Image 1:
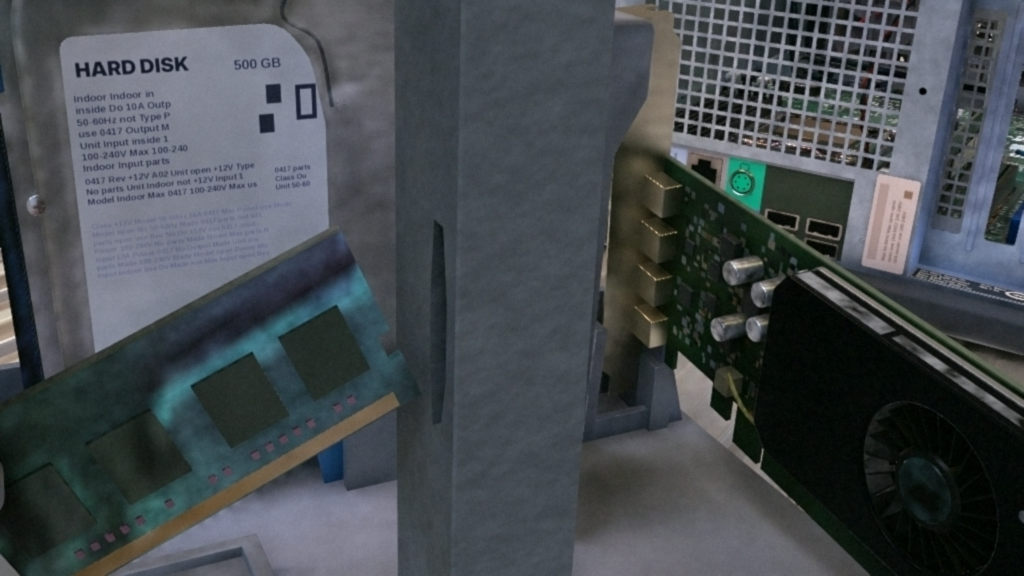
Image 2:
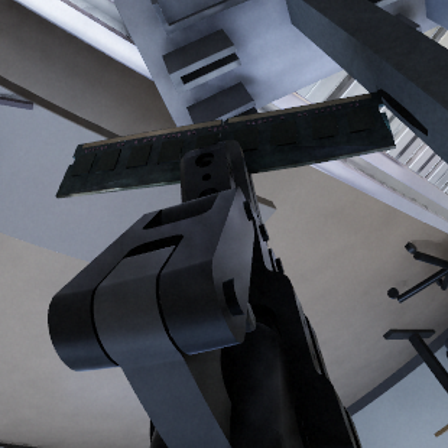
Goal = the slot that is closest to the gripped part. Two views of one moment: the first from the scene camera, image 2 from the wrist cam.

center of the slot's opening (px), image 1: [438, 331]
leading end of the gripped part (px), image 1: [381, 313]
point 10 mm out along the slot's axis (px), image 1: [372, 342]
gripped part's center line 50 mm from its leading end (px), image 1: [52, 495]
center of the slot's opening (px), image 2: [400, 109]
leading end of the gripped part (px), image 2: [387, 117]
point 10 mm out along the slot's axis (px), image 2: [378, 121]
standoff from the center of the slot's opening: 8 mm
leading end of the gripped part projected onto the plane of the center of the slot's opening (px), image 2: [404, 108]
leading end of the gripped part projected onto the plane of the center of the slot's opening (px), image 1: [431, 305]

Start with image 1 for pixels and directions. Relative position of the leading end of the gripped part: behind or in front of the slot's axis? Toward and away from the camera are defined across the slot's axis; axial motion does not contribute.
behind

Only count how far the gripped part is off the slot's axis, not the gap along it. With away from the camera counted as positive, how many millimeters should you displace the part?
-1 mm

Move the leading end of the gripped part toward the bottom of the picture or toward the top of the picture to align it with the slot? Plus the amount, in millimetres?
down, 4 mm

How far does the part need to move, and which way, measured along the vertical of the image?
4 mm toward the bottom

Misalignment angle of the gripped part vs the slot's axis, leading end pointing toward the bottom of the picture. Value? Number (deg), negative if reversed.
-20

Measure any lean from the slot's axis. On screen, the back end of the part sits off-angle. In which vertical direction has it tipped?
Down

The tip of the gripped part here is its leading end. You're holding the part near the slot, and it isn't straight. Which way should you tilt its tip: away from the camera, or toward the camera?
away
